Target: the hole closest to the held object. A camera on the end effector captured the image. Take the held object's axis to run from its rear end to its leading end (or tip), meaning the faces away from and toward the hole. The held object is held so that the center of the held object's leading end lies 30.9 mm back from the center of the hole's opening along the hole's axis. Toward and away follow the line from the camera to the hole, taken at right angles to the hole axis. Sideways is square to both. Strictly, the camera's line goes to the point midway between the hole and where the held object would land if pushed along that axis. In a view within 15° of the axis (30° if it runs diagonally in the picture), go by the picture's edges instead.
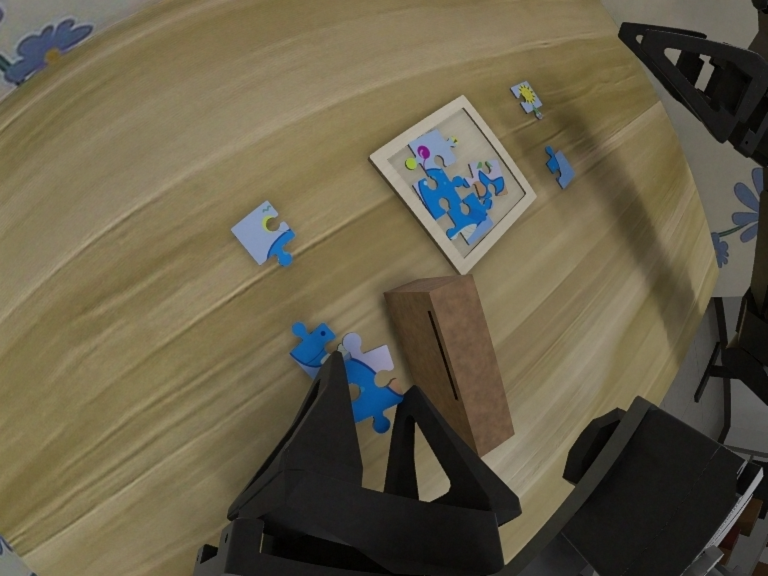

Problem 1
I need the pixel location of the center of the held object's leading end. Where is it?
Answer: (395, 372)

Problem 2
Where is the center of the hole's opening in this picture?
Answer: (443, 357)

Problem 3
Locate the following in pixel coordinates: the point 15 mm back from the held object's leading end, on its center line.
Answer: (367, 385)

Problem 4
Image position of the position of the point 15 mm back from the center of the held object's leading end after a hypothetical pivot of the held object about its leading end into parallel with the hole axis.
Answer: (367, 385)

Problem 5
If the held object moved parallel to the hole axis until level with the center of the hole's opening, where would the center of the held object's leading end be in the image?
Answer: (447, 347)

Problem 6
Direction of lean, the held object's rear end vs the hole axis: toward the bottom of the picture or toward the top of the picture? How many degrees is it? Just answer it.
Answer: 1 degree up

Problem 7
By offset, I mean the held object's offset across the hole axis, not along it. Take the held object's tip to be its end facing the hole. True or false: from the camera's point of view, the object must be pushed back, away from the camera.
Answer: True

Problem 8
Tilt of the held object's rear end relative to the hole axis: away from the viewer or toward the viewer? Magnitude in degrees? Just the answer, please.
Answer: 1 degree toward

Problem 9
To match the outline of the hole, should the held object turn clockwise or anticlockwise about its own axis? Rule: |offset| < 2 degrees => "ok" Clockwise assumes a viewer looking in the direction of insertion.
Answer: ok

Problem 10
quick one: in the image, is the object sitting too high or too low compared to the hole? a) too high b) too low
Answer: a
